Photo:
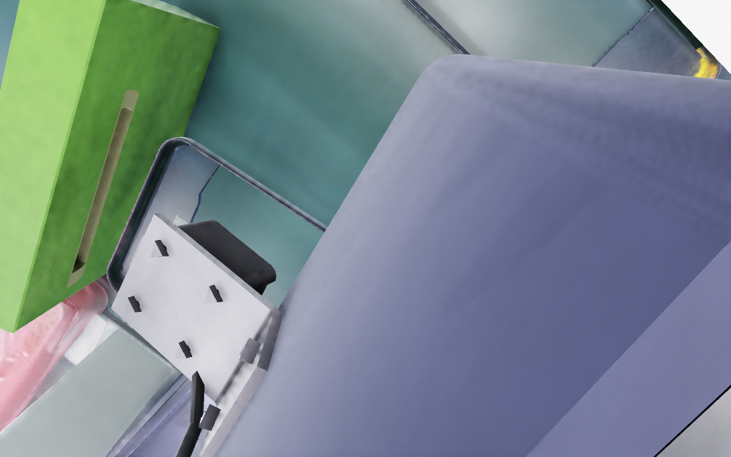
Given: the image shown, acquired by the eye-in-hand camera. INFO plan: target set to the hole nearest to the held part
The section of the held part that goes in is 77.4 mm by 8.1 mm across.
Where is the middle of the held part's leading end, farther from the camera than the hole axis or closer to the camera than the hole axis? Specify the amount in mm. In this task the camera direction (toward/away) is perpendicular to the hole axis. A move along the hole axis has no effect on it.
3.8 mm closer
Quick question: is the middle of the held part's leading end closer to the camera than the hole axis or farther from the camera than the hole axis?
Closer
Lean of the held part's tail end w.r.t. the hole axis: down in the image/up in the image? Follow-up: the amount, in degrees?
8° down
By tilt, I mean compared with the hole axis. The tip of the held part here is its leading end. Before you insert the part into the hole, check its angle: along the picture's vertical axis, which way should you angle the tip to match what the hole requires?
Down
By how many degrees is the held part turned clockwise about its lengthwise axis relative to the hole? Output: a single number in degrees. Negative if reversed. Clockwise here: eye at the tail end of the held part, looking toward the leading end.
-1
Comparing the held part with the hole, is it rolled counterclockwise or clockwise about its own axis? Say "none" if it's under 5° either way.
none
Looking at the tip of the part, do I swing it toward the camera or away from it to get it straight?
Toward
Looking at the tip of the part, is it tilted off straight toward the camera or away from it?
Away
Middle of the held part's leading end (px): (137, 208)
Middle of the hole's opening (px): (101, 193)
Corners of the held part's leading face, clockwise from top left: (162, 138), (174, 136), (115, 268), (102, 274)
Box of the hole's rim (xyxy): [71, 107, 133, 274]
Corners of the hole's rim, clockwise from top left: (121, 108), (133, 107), (84, 266), (71, 274)
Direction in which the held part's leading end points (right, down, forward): [-0.84, -0.54, 0.02]
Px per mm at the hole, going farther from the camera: 1.1
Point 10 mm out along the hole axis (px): (123, 203)
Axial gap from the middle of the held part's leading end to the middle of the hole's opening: 17.2 mm
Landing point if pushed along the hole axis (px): (98, 190)
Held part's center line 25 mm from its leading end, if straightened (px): (192, 234)
